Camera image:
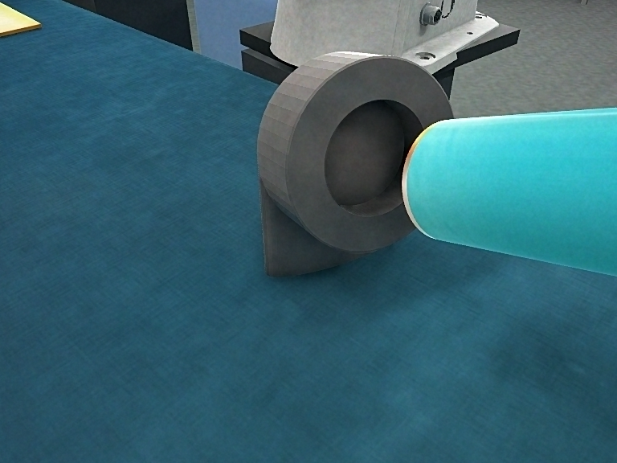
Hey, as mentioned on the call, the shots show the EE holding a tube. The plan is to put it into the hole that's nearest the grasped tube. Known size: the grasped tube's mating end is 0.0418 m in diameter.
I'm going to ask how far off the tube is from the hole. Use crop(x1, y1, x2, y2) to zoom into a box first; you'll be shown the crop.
crop(267, 0, 617, 350)
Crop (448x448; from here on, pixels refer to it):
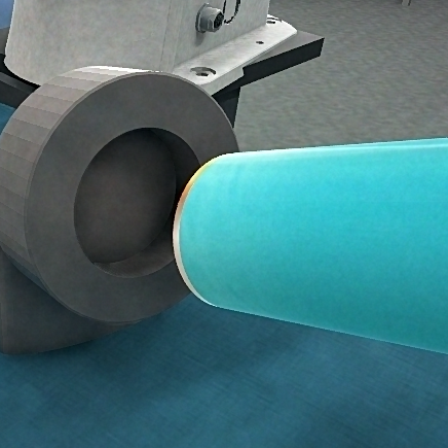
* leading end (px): [231, 231]
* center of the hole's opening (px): [141, 205]
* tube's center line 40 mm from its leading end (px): [360, 240]
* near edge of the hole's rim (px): [80, 180]
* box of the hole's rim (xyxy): [73, 127, 204, 277]
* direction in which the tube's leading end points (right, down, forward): [-0.49, -0.13, 0.86]
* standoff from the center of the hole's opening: 28 mm
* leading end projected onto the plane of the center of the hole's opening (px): [172, 207]
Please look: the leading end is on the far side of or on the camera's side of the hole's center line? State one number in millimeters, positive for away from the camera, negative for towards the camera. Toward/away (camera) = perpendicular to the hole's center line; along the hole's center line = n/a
11
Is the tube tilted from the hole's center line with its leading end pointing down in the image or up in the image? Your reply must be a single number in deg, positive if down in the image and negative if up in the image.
12
